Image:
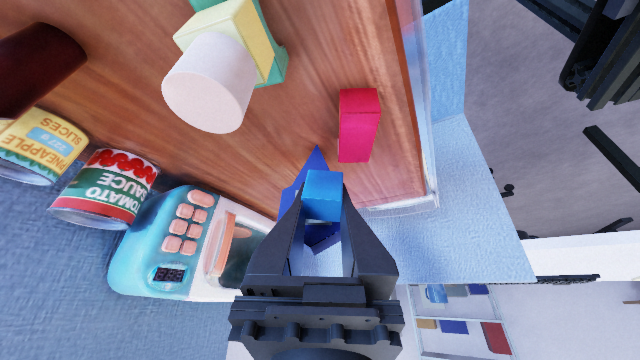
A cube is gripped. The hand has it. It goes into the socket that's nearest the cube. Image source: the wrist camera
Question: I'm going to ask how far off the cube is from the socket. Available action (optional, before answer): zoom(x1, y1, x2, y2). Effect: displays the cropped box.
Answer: zoom(280, 150, 390, 260)
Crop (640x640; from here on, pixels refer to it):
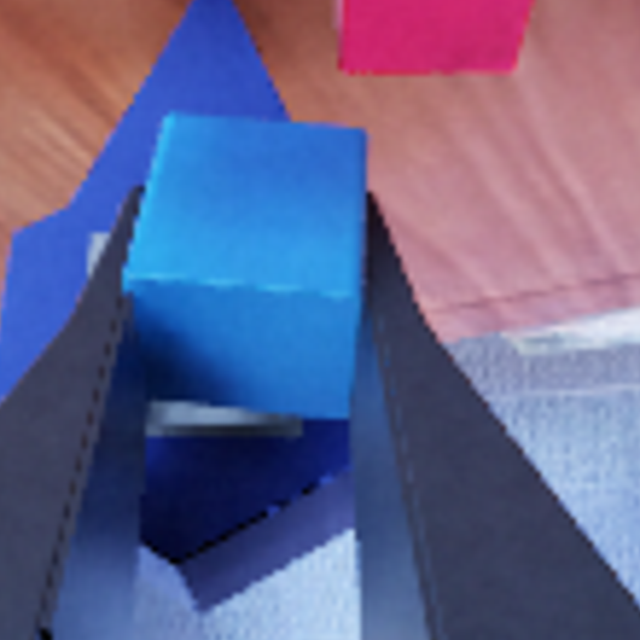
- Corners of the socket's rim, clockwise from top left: (102, 244), (290, 243), (287, 424), (82, 421)
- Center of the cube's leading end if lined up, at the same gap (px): (183, 304)
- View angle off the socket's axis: 26°
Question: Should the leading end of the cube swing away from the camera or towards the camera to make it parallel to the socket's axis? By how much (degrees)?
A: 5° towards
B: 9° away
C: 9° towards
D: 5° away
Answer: B
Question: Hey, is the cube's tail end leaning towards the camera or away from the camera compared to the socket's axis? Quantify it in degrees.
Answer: Away, 9°
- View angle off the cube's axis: 35°
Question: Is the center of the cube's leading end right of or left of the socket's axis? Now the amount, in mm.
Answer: Right, 10 mm
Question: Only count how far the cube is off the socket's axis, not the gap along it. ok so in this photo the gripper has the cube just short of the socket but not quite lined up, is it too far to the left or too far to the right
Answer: too far to the right
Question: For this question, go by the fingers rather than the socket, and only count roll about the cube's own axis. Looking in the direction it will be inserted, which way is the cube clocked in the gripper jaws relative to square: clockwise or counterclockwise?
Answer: Clockwise
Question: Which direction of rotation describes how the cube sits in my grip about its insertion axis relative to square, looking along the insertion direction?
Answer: Clockwise
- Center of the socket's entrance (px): (190, 329)
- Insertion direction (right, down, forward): [0.08, 0.53, 0.84]
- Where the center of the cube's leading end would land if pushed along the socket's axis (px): (259, 351)
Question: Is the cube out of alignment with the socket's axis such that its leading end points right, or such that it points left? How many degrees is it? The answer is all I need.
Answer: Left, 5°
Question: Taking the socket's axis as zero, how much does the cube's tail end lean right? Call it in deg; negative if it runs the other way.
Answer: 5
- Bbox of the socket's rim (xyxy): [82, 243, 290, 424]
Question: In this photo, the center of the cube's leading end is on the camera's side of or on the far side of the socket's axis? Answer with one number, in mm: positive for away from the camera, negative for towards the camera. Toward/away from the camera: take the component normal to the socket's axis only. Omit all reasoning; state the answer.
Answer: -6
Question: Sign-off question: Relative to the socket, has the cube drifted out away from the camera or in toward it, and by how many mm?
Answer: In toward the camera, 6 mm
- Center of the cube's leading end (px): (256, 326)
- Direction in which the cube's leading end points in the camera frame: [0.02, 0.68, 0.73]
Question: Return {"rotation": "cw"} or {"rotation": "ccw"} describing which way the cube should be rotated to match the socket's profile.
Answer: {"rotation": "ccw"}
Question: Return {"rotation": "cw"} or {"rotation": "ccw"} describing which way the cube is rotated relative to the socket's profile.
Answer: {"rotation": "cw"}
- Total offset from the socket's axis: 12 mm
